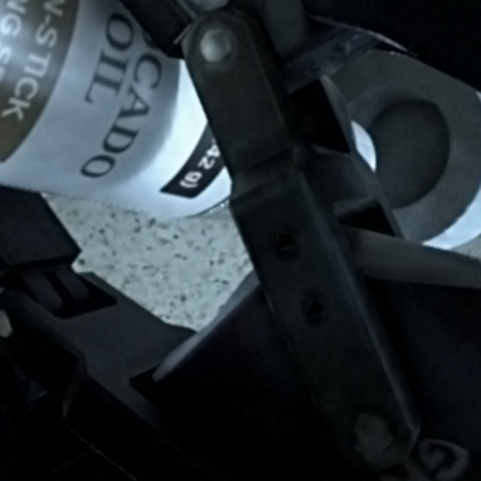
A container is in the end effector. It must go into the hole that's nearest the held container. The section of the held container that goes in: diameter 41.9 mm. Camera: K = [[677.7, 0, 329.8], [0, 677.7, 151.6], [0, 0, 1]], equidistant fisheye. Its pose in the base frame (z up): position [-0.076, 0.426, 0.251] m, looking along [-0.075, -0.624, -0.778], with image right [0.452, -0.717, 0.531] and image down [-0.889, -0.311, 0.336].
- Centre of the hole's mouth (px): (388, 146)
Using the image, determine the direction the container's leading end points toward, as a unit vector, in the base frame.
[-0.01, -0.95, -0.31]
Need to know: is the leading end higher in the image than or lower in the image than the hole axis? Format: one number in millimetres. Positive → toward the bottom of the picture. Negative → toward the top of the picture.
11.9
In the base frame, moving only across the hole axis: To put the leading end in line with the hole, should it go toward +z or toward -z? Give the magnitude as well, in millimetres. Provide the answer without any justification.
9.1 mm +z
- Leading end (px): (335, 165)
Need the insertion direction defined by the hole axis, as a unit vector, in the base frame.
[0.00, -0.91, -0.42]
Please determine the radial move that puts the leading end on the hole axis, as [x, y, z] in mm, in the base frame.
[13.5, -4.3, 9.1]
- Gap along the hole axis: 8.9 mm
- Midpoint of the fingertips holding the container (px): (11, 28)
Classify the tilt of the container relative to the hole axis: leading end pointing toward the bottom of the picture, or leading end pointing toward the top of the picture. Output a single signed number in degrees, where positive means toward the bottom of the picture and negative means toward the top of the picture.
1.5
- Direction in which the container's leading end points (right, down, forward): [0.51, 0.20, 0.84]
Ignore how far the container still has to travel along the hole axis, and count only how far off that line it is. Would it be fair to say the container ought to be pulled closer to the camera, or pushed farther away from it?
pulled
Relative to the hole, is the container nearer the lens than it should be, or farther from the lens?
Farther
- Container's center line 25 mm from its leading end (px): (293, 149)
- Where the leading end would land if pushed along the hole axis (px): (346, 168)
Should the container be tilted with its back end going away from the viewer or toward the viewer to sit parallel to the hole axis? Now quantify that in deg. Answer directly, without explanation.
6.6 degrees toward
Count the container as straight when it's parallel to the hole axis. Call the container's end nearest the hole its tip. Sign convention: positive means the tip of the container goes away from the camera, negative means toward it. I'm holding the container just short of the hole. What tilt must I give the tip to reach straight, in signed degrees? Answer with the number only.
6.6
